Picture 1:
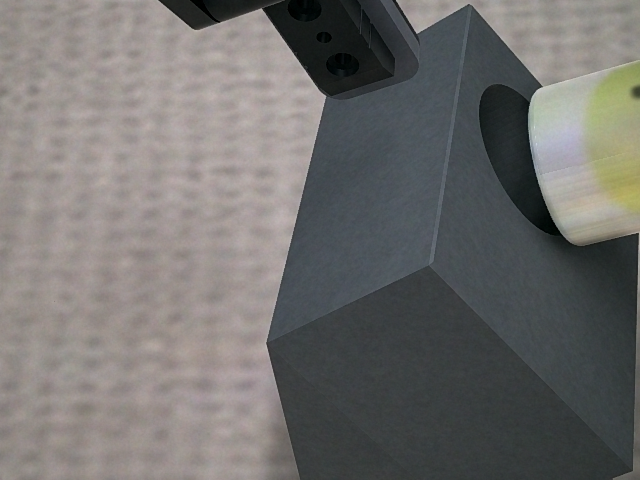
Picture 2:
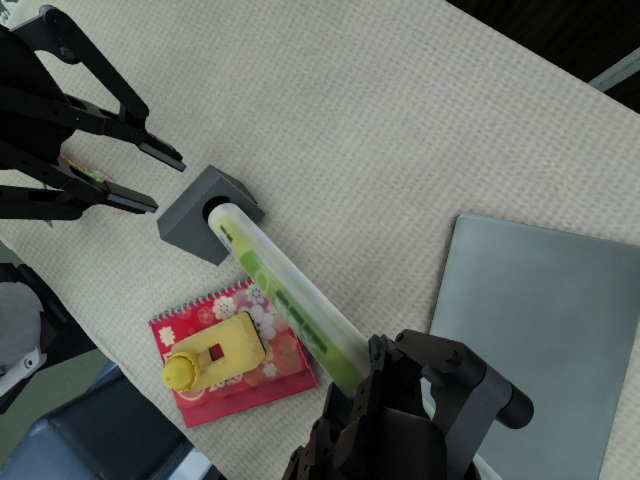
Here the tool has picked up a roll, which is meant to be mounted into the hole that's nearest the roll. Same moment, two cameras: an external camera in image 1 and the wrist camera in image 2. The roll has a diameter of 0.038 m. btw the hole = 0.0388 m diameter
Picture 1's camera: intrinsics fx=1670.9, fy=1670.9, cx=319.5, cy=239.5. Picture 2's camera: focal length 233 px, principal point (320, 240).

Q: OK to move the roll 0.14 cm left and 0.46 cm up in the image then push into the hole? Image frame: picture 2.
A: No. Swing the roll's tail end 8 degrees left and 11 degrees up in the image, pivoting on its leading end. Then make that move, and push it straight in.
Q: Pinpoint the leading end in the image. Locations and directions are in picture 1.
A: (555, 168)
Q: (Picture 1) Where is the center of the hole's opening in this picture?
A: (528, 159)
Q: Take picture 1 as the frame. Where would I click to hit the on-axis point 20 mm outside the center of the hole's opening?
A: (601, 122)
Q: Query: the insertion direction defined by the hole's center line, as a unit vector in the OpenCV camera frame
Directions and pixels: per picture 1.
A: [-0.75, 0.39, 0.53]
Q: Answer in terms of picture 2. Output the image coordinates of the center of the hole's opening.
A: (220, 212)
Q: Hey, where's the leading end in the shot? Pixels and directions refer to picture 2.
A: (224, 216)
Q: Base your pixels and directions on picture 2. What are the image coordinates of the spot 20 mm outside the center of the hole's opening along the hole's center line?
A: (226, 219)
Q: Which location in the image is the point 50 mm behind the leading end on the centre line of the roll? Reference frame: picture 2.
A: (247, 243)
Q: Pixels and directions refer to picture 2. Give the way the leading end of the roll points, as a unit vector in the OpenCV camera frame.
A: [-0.67, -0.59, 0.46]
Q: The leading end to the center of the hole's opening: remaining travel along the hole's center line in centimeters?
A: 0.43 cm
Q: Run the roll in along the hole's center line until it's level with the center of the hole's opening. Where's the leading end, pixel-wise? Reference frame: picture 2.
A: (223, 215)
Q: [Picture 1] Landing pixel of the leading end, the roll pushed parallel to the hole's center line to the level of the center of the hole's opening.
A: (540, 176)
